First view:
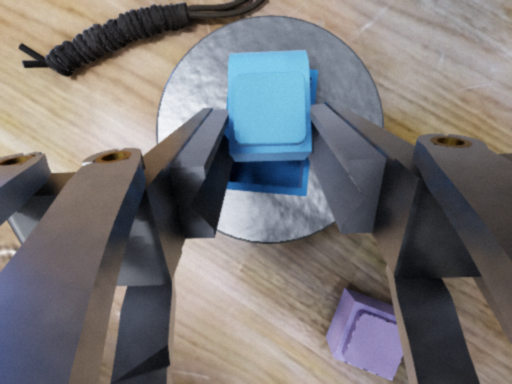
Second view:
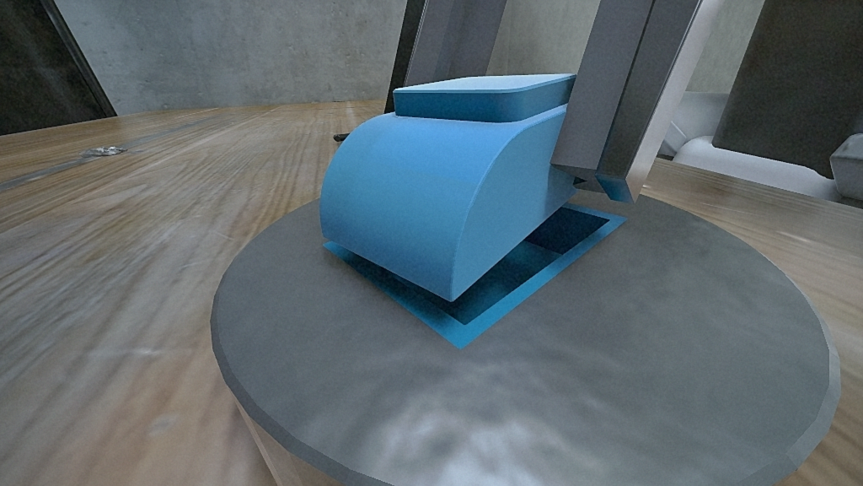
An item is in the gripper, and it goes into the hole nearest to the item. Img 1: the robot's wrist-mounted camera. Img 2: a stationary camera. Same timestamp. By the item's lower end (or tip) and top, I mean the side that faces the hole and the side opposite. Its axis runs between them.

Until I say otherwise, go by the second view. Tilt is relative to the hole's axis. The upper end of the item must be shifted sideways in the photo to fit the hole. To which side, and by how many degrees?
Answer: Right, 2.1°
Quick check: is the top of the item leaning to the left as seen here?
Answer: Yes.
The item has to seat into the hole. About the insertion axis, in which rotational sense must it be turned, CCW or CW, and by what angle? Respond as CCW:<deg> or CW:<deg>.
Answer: CW:6.4
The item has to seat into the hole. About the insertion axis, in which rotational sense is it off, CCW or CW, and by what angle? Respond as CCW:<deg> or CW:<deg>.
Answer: CCW:6.4
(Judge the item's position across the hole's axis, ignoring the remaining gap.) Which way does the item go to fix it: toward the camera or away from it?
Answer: Away from the camera, 6 mm.
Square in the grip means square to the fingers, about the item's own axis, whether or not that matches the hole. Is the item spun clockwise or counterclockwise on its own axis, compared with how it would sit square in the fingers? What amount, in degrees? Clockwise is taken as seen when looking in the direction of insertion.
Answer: 1.0° clockwise
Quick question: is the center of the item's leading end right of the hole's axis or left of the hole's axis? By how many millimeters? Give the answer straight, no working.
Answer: 5 mm left
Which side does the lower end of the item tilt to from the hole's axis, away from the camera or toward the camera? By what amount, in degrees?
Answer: 2.8° away
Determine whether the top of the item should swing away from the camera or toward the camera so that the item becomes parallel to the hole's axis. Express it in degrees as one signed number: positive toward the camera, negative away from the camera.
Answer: -2.8
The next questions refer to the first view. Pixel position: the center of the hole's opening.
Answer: (268,129)
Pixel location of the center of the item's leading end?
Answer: (268,109)
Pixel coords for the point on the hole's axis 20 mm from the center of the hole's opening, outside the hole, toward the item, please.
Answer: (268,119)
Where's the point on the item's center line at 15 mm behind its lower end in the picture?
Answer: (268,95)
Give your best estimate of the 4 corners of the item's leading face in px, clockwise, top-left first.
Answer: (233,59), (301,56), (304,160), (234,161)
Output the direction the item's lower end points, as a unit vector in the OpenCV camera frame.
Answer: [0.04, 0.05, 1.00]
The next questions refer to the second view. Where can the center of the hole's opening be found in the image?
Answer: (482,230)
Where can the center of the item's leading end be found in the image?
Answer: (462,211)
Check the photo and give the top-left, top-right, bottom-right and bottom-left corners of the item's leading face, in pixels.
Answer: (322,237), (467,168), (581,189), (452,303)
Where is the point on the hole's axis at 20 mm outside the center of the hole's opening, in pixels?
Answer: (487,143)
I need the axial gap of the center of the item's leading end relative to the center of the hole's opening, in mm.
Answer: 7
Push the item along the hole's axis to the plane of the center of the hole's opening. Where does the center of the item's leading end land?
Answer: (462,242)
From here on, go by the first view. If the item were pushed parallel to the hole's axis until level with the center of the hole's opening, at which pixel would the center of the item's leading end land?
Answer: (268,113)
